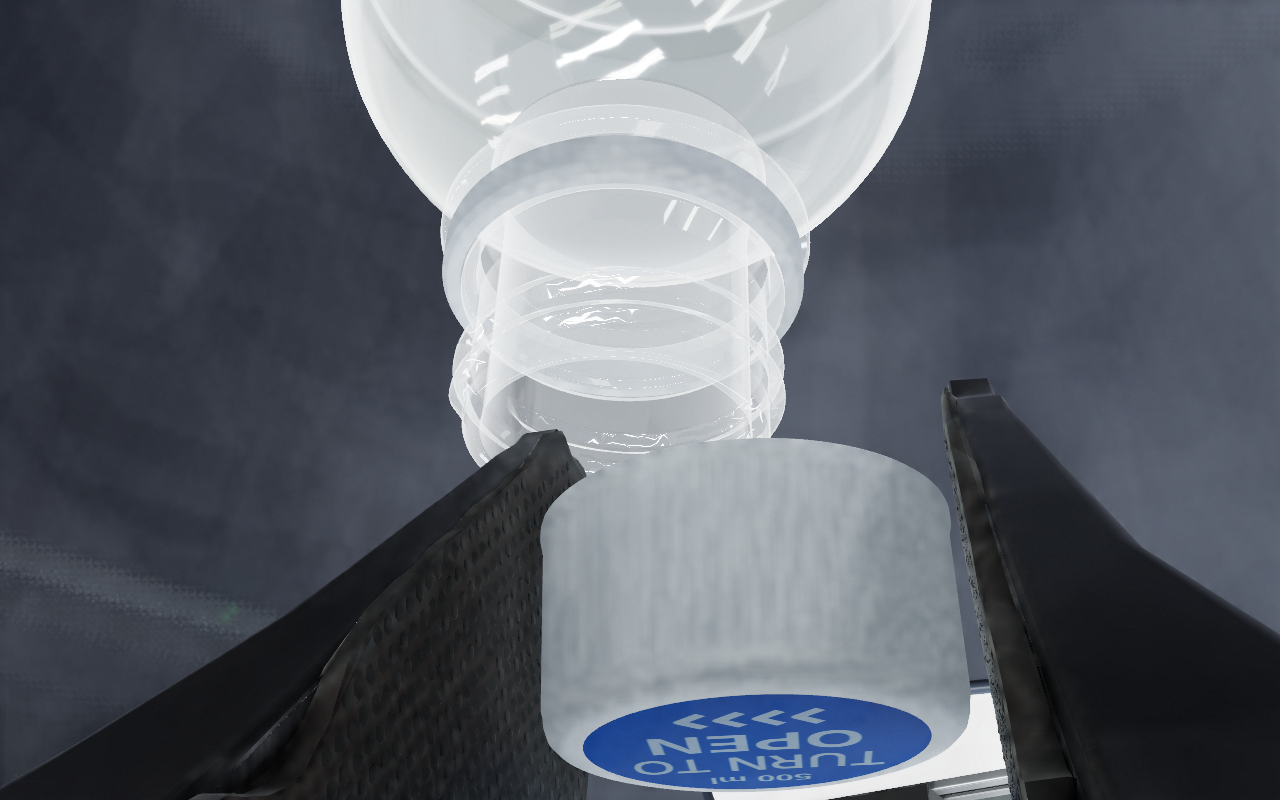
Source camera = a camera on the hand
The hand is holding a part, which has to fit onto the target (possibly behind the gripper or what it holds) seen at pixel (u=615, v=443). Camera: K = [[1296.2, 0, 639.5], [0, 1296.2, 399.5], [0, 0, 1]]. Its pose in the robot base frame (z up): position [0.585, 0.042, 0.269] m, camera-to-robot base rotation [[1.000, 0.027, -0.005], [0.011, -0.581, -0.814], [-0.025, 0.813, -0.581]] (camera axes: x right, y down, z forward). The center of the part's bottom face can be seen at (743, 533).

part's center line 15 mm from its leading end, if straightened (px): (747, 719)
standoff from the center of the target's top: 7.6 mm
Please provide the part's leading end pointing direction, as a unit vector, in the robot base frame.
[-0.04, 0.09, -0.99]
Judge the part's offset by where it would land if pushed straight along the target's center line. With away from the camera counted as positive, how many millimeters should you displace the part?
-0.8 mm
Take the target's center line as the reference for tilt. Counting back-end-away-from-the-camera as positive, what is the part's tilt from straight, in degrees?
5 degrees
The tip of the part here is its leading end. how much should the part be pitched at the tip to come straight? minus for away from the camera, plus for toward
-5°
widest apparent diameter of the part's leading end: 409 px
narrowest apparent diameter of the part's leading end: 168 px
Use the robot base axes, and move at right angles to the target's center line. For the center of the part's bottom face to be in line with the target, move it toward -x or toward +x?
-x
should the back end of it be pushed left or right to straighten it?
left
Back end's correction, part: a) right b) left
b
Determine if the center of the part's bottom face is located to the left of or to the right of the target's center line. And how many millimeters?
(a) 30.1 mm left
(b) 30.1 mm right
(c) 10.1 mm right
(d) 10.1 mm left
c
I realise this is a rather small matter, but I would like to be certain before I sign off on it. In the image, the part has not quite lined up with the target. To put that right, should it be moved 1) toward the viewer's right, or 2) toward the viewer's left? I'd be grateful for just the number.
2
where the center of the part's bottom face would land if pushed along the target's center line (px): (741, 450)
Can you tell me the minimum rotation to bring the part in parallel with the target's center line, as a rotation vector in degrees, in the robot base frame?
[-5, -2, 0]
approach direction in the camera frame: [0.02, -0.81, 0.58]
